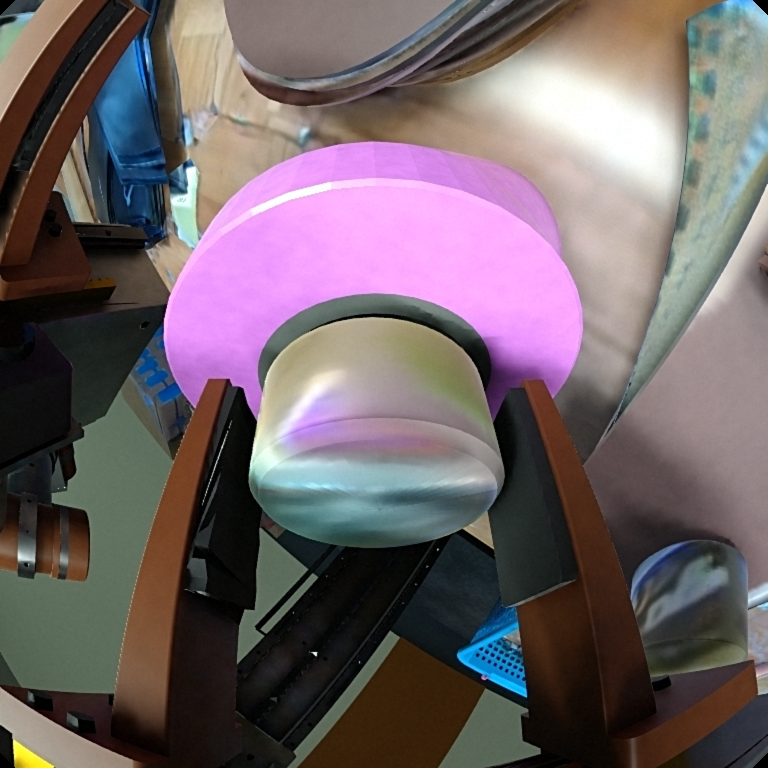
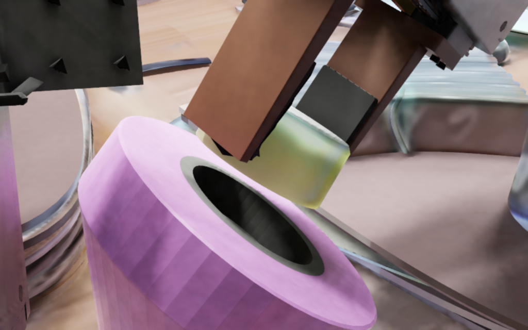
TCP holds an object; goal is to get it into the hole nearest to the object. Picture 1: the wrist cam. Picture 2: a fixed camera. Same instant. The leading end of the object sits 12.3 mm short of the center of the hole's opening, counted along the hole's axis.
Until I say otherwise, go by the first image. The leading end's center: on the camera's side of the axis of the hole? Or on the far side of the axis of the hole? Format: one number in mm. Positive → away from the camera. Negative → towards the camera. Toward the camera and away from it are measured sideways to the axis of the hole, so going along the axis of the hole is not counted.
-8.8
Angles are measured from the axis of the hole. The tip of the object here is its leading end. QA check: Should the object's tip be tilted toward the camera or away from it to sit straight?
The tip should be tilted 7° toward the camera.
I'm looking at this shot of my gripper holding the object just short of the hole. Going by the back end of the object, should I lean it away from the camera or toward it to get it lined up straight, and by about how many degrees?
Away from the camera, 7°
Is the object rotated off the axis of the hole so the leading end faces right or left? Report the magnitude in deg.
0 degrees
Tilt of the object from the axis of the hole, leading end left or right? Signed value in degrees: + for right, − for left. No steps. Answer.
0
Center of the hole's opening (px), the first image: x=375, y=388
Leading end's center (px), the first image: x=374, y=410
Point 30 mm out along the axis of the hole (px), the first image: x=380, y=503
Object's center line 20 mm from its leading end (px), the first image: x=376, y=495
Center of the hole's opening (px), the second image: x=253, y=213
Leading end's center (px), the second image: x=257, y=168
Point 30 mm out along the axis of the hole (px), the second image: x=308, y=144
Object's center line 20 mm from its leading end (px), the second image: x=288, y=118
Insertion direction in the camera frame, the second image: [-0.61, 0.77, 0.20]
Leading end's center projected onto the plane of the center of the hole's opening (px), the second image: x=236, y=196
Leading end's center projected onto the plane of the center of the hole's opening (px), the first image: x=372, y=366
